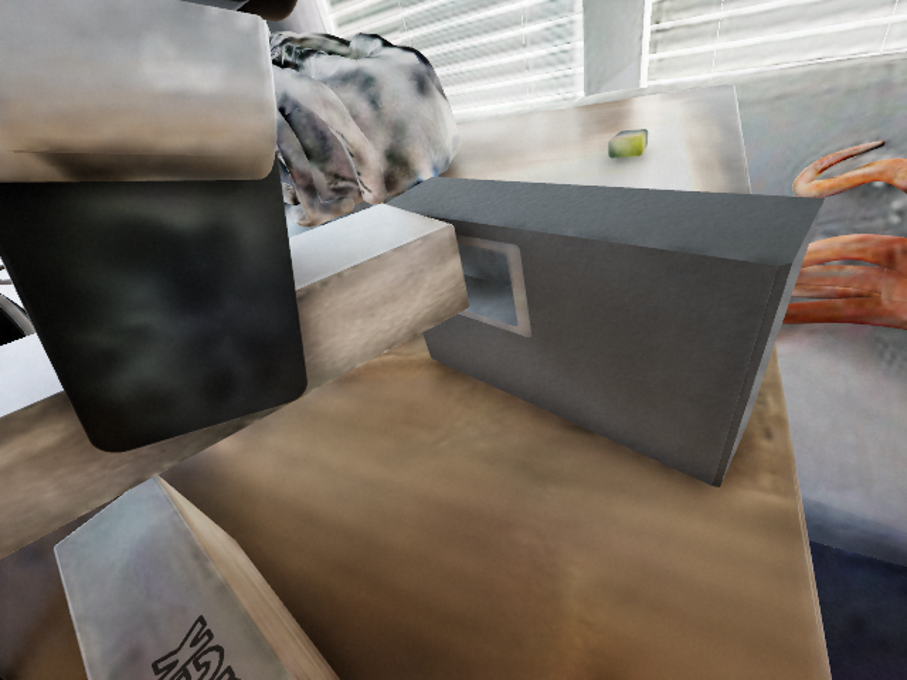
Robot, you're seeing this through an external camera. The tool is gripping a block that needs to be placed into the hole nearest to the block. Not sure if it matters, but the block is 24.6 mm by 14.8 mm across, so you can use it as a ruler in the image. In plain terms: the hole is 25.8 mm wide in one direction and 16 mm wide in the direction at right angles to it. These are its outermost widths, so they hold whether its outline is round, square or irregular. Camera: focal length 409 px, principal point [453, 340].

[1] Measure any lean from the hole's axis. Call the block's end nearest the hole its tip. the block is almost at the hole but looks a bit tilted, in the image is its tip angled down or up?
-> its tip is angled down.
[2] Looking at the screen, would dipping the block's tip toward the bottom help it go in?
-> No
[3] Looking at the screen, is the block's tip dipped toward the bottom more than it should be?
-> Yes
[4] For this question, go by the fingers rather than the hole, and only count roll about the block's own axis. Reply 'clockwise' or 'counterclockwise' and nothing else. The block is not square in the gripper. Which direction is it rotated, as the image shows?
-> counterclockwise
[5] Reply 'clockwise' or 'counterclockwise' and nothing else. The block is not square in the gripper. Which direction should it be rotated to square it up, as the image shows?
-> clockwise
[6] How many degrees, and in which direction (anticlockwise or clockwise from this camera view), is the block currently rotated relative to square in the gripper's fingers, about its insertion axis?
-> 3°, anticlockwise
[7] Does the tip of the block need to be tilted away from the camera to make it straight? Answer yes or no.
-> yes
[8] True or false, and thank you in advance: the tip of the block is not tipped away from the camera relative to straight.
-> True
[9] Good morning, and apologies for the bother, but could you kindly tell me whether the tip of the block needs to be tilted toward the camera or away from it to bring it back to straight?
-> Away
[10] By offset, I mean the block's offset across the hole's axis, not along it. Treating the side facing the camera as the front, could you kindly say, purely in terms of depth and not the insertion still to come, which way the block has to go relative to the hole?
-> Toward the back
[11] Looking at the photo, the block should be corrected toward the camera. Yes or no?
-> No
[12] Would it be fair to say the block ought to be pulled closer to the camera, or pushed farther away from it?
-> pushed
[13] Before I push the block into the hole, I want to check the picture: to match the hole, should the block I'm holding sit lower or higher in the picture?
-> lower
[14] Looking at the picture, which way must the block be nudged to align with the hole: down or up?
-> Down
